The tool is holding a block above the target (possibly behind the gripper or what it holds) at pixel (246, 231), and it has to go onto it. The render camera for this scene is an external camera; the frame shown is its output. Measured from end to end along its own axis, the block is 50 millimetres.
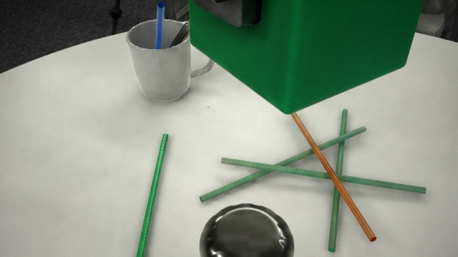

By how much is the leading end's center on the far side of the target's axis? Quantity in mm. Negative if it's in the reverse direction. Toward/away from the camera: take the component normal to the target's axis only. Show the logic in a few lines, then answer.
Leading end at (294, 56), target at (246, 231)
Gap along the axis ≈ 87.1 mm
Pushed straight on, it lands at (277, 225)
Its miss has a component of 8.4 px away from the camera
Scale that way ≈ 1.83 px/mm
Offset = 8.4 / 1.83 = 4.6 mm
Final answer: +4.6
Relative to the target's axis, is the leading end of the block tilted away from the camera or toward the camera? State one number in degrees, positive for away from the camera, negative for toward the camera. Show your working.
Leading end at (294, 56)
10 mm back along its center line: (297, 27)
If it were straight, that would be at (296, 28)
The difference has a component of 0.9 px away from the camera
At about 1.55 px/mm, that's 0.9 / 1.55 = 0.6 mm
Its tail end leans asin(0.6 / 10) = 3° that way, so its leading end points toward the camera
Final answer: -3
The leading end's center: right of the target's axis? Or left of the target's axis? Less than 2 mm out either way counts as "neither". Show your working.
Leading end at (294, 56), target at (246, 231)
Gap along the axis ≈ 87.1 mm
Pushed straight on, it lands at (277, 225)
Its miss has a component of 30.3 px right
Scale that way ≈ 2.27 px/mm
Offset = 30.3 / 2.27 = 13.3 mm
Final answer: Right
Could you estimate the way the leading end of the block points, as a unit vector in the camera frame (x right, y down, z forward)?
[-0.02, 0.80, 0.60]
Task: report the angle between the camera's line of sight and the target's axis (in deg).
37°
